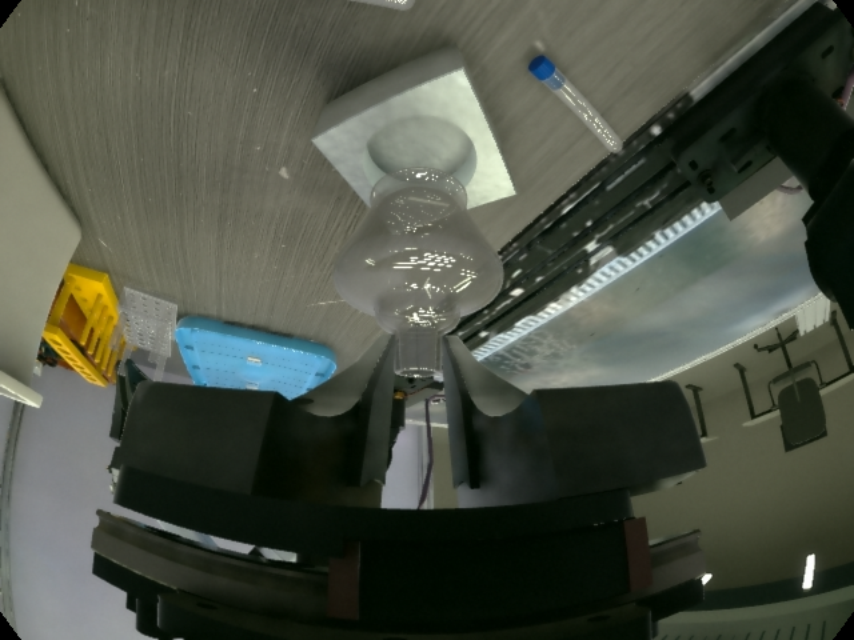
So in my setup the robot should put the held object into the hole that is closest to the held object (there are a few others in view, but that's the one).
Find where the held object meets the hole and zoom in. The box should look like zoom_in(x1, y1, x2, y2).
zoom_in(250, 30, 630, 410)
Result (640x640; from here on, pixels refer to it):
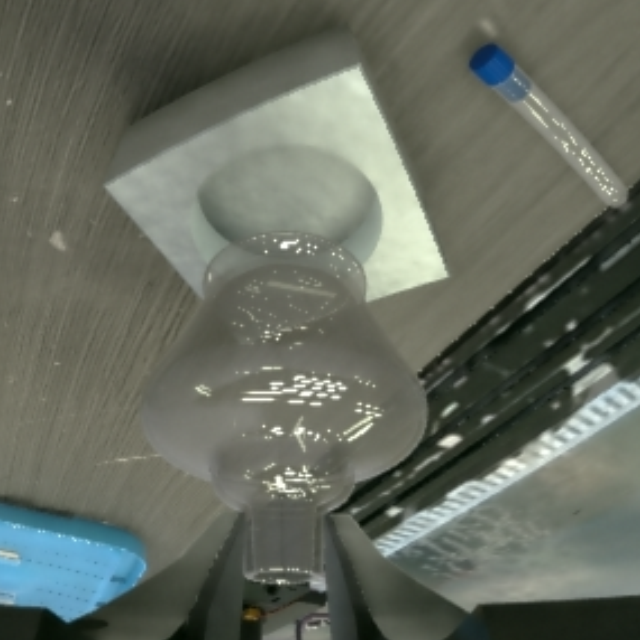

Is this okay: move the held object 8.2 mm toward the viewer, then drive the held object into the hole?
Not yet. Swing the held object's tail end 10.1° toward the viewer, pivoting on its leading end. Then make that move, and slide it straight in.
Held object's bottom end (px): [284, 282]
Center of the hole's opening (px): [286, 225]
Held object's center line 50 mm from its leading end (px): [282, 429]
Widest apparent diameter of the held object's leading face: 162 px
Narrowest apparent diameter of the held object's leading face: 100 px
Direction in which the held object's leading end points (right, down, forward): [0.00, -0.95, 0.32]
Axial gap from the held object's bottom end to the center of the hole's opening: 19.0 mm
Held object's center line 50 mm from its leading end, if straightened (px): [285, 412]
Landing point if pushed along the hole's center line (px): [284, 245]
